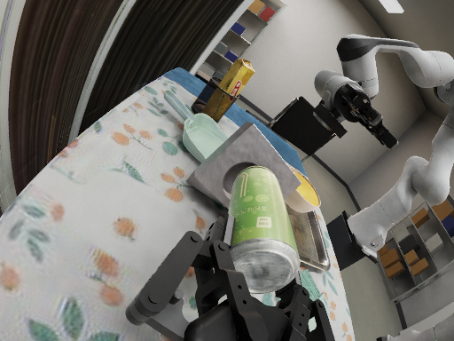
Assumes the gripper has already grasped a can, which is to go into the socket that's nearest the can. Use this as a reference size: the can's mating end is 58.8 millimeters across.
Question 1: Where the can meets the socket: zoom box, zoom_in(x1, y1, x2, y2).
zoom_in(180, 110, 370, 300)
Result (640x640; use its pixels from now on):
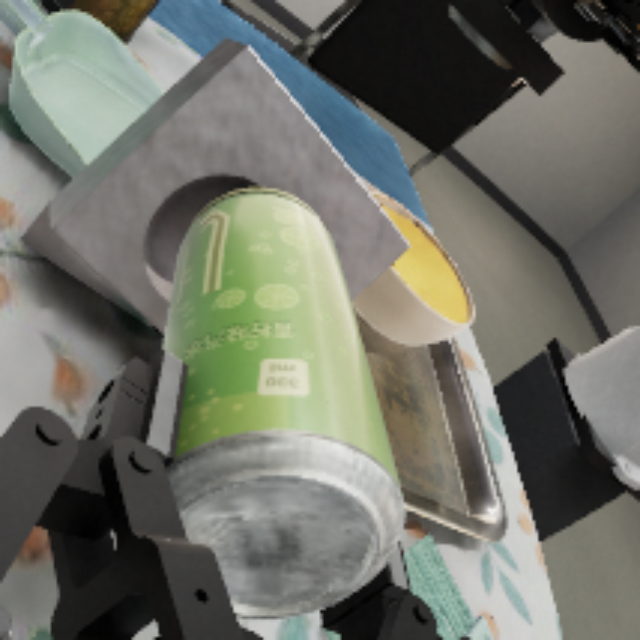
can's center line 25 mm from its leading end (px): (258, 288)
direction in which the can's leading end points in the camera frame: [0.10, -0.36, 0.93]
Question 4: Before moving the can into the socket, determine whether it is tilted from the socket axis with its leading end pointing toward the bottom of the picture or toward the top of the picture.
up
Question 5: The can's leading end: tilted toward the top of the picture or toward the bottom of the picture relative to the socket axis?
up
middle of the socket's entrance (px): (217, 247)
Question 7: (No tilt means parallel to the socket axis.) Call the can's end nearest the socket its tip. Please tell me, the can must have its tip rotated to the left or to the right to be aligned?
To the left.
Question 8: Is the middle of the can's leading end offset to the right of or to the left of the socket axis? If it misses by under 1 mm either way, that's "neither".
right
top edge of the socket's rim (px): (219, 174)
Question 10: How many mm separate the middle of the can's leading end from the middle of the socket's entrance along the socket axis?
Unclear at this size: roughly 7 to 37 mm. A closer look would settle it.
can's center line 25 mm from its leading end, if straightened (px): (276, 283)
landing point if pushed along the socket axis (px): (241, 237)
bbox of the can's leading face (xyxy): [182, 187, 329, 320]
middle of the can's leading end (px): (256, 257)
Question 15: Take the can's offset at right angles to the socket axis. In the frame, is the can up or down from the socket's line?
It's up from the line in the frame.
